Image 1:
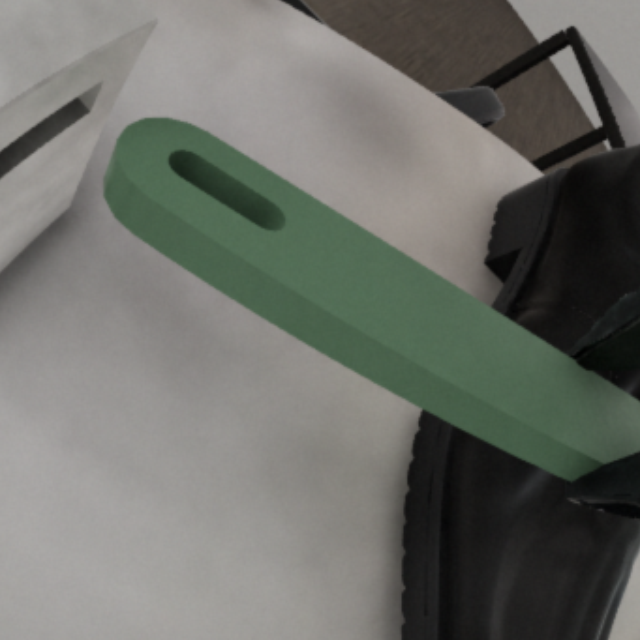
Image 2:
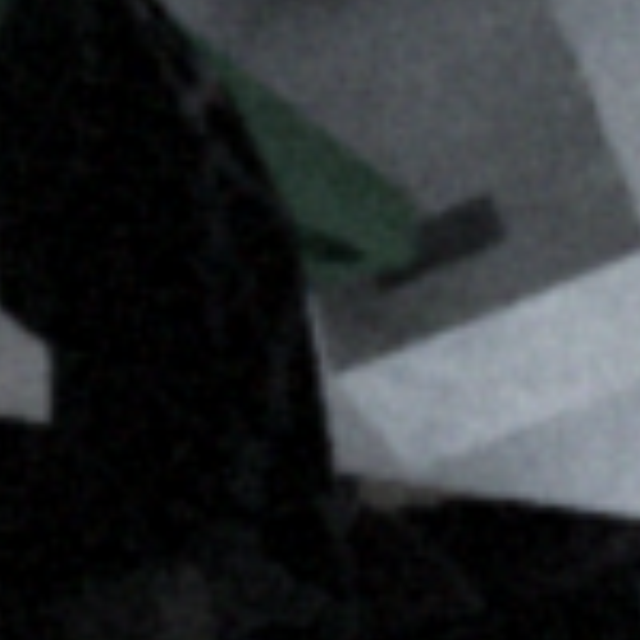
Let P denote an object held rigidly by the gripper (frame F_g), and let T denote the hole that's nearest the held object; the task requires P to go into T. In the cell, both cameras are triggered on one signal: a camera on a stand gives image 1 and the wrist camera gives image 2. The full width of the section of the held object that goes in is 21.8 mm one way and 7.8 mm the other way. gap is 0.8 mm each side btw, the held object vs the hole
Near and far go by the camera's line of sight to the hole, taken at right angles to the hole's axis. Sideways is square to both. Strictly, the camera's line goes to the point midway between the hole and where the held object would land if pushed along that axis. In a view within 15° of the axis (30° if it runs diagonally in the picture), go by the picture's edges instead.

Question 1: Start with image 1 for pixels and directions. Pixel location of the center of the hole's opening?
(44, 132)

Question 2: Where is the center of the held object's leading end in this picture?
(120, 145)

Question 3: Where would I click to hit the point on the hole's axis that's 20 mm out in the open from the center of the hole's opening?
(128, 225)

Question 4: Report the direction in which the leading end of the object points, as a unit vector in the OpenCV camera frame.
[-0.81, -0.52, -0.26]

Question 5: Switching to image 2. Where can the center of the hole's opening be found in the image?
(427, 245)

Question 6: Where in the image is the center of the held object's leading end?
(372, 250)

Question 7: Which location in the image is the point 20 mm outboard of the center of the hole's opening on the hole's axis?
(385, 180)

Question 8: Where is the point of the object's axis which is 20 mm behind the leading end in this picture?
(312, 215)

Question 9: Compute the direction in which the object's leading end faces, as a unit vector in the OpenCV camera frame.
[0.49, 0.29, 0.82]

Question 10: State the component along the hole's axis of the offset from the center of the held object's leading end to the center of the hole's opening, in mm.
10.3 mm

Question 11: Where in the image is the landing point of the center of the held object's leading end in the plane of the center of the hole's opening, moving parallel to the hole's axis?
(395, 281)

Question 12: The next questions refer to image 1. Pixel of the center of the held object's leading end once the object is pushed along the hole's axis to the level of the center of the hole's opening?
(78, 98)

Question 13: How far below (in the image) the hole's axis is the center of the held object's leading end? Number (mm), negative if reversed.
-7.4

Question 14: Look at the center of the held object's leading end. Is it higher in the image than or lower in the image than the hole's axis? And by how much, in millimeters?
higher, 7.4 mm

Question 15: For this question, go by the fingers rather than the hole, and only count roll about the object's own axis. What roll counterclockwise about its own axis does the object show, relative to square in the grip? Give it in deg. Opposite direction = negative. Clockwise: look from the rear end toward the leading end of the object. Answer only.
-15

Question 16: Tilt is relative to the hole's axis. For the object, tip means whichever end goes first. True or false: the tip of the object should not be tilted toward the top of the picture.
False

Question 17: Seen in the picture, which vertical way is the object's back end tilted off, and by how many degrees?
Up, 13°

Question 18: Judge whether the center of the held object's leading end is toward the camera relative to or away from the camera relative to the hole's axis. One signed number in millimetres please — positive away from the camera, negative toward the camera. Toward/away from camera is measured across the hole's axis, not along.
-0.1

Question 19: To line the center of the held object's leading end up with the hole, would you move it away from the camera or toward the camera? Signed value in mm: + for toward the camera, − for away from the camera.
-0.1

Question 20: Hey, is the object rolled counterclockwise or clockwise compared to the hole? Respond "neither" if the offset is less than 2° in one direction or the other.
clockwise

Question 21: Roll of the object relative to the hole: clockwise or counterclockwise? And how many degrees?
clockwise, 17°

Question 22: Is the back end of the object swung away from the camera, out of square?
No

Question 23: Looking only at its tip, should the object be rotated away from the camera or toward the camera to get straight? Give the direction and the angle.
Toward the camera, 6°

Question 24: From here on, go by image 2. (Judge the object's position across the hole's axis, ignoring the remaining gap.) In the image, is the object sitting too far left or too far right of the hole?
Left

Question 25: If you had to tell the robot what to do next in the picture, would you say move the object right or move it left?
I'd say move it right.
